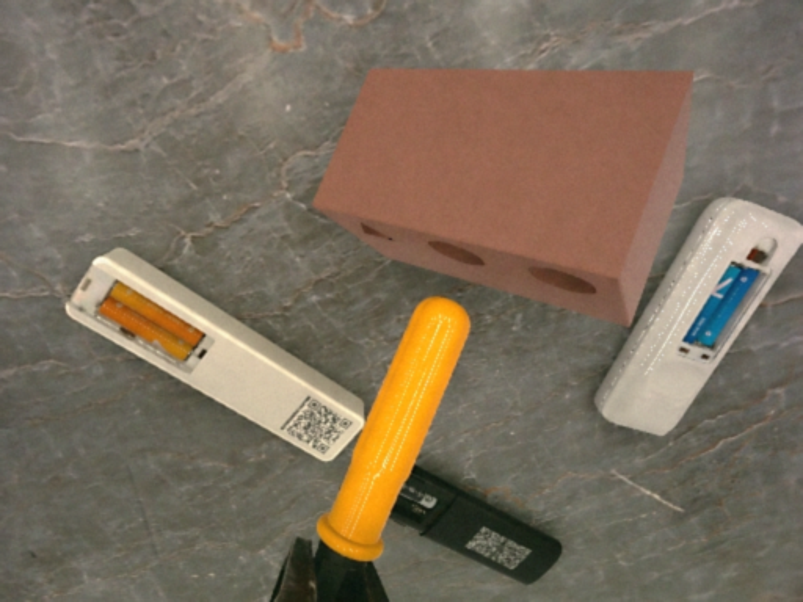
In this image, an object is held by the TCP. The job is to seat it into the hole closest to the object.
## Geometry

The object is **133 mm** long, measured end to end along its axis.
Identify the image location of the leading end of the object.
(450, 300)
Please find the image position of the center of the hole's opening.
(456, 253)
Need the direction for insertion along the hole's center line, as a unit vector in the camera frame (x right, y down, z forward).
[0.37, -0.92, 0.08]
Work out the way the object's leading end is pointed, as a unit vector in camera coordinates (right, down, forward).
[0.40, -0.91, 0.10]
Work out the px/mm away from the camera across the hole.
0.7
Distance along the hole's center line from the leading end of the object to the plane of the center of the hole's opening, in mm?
14 mm
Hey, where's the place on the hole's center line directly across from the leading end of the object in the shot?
(439, 297)
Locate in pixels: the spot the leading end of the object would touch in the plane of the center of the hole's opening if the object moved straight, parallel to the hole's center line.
(467, 256)
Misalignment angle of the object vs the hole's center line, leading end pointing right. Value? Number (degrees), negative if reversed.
2
